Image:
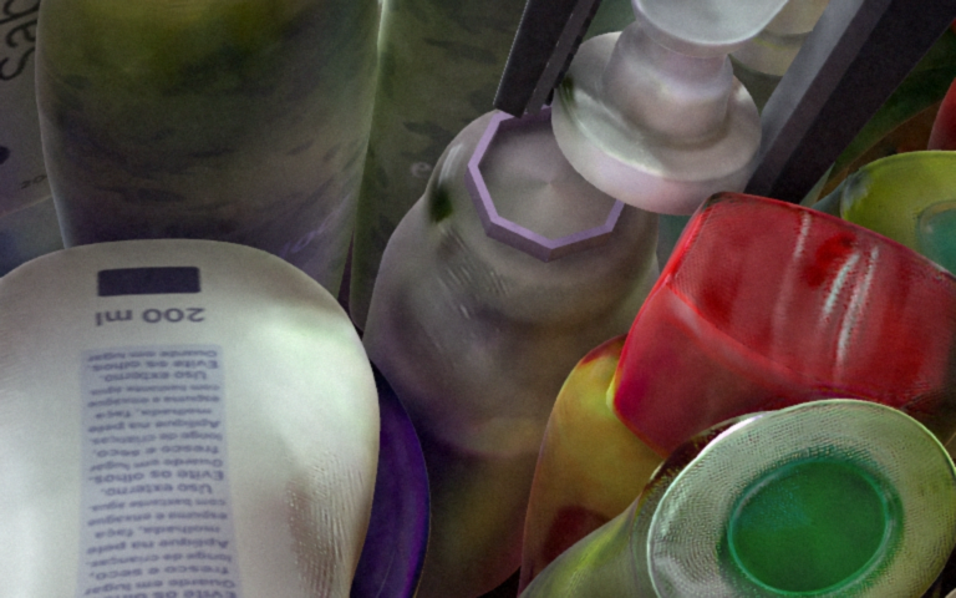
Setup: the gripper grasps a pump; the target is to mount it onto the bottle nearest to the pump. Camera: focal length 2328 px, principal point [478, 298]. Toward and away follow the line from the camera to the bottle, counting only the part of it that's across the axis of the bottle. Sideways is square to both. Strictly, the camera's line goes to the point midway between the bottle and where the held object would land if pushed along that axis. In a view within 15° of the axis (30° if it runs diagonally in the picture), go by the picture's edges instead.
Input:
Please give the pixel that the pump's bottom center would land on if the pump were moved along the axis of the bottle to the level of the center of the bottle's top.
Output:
[619, 212]
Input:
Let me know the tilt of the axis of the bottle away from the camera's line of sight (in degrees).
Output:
29°
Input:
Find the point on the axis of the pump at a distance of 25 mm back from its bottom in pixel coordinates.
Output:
[704, 12]
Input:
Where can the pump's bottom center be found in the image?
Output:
[650, 141]
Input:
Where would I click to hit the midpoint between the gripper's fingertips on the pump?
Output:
[657, 111]
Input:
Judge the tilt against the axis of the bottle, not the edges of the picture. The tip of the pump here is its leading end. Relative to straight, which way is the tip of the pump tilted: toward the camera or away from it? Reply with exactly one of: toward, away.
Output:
toward
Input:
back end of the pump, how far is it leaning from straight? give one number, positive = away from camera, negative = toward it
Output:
+20°
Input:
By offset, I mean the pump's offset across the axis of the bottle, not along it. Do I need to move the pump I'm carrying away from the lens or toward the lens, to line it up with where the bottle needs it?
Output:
I need to move it away from the lens.
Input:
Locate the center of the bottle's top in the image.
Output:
[551, 171]
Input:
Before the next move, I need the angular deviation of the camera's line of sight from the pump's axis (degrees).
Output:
51°
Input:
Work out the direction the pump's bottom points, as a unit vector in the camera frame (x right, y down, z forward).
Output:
[-0.25, 0.67, 0.70]
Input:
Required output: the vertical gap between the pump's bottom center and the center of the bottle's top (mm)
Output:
23 mm
